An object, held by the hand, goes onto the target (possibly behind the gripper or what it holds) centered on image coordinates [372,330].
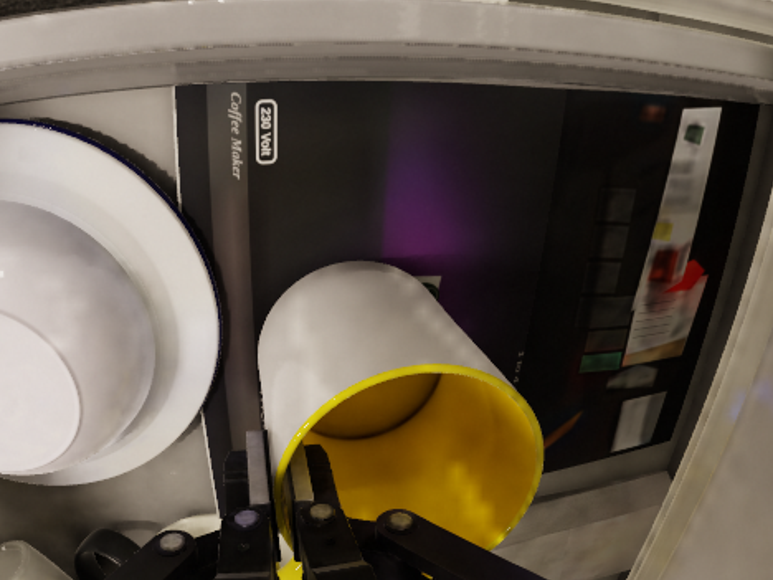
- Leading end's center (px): (353, 351)
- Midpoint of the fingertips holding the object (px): (275, 455)
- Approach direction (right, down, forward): [-0.26, -0.47, 0.84]
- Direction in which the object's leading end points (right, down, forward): [-0.23, -0.35, 0.91]
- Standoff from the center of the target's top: 6 mm
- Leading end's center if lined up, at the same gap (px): (375, 338)
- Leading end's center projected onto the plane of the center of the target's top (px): (350, 343)

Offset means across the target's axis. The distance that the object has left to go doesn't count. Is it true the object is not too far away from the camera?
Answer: No

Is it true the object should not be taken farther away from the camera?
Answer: Yes

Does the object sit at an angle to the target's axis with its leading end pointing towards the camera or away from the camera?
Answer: Away

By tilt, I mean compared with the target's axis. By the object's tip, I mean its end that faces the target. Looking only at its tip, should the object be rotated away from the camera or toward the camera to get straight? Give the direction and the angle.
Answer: Toward the camera, 8°
